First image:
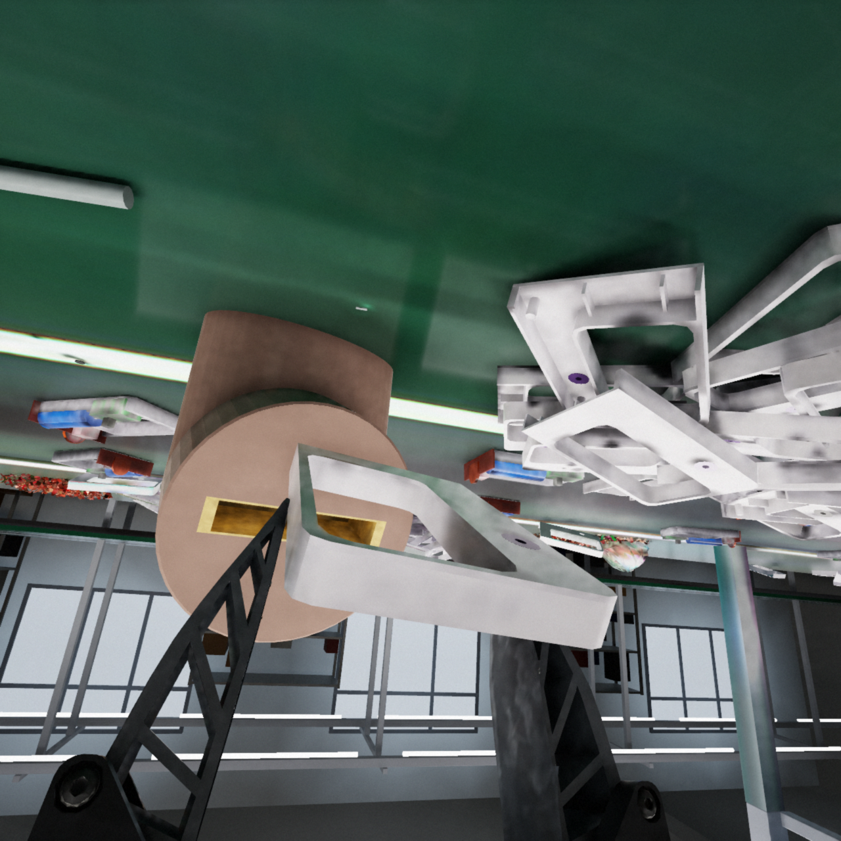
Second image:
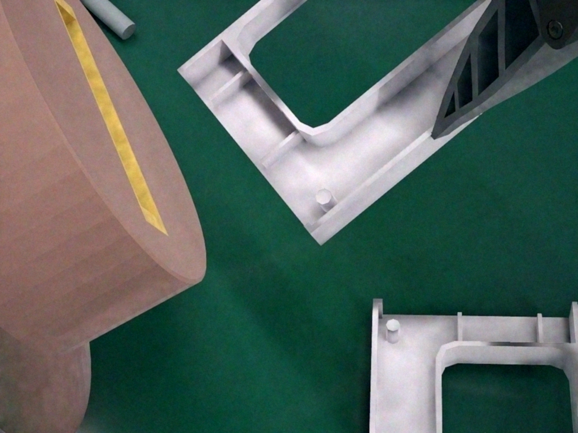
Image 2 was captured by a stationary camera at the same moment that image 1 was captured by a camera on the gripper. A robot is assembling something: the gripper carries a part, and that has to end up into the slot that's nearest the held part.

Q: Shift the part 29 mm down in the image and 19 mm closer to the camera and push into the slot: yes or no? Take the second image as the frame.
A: No. That move goes the wrong way. Tilt the part's tail end 10° down in the image and 8° closer to the camera, pivoting on its leading end. Shift the part 29 mm up in the image and 19 mm closer to the camera. Then slide it straight in.
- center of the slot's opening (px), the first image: [300, 526]
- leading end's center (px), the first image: [379, 478]
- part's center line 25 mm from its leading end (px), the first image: [392, 495]
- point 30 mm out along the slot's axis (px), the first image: [319, 560]
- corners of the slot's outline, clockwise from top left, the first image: [219, 500], [376, 522], [368, 548], [210, 531]
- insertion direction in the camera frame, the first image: [-0.45, -0.19, 0.87]
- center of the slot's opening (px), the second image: [106, 107]
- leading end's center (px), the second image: [247, 155]
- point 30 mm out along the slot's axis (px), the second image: [207, 50]
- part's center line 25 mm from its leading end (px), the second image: [318, 97]
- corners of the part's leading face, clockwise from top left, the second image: [177, 69], [190, 85], [320, 245], [310, 233]
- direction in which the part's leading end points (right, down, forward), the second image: [-0.77, 0.64, 0.02]
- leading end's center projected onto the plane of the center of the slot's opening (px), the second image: [174, 195]
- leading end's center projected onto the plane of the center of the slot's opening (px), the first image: [358, 461]
